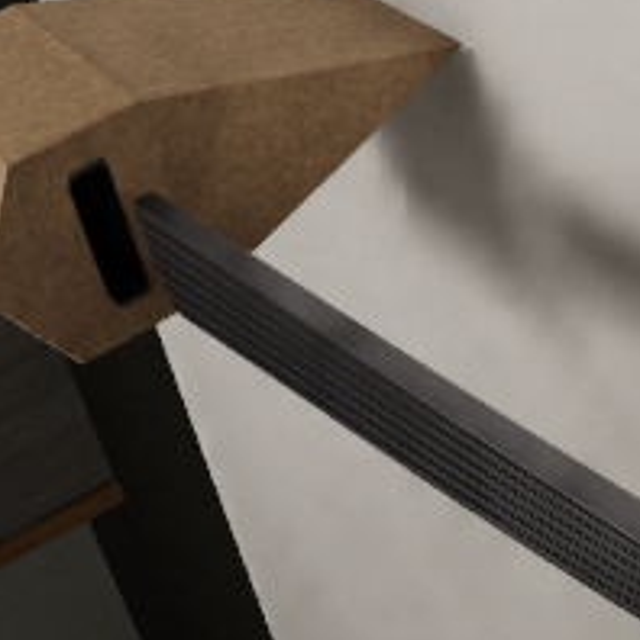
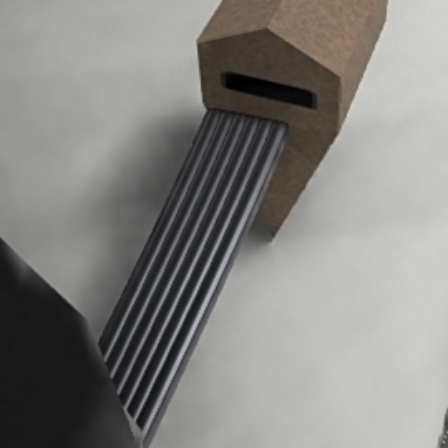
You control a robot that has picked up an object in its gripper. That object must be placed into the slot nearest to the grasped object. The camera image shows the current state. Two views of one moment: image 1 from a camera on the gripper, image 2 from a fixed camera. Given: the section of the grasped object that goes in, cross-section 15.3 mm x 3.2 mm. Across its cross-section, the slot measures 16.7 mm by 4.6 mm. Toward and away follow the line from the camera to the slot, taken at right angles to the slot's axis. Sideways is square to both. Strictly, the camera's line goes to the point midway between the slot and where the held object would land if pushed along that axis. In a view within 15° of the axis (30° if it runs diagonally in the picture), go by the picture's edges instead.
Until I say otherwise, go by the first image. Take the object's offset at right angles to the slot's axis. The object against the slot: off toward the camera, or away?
away
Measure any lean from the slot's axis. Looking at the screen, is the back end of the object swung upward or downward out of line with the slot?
upward
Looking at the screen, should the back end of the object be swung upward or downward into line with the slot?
downward
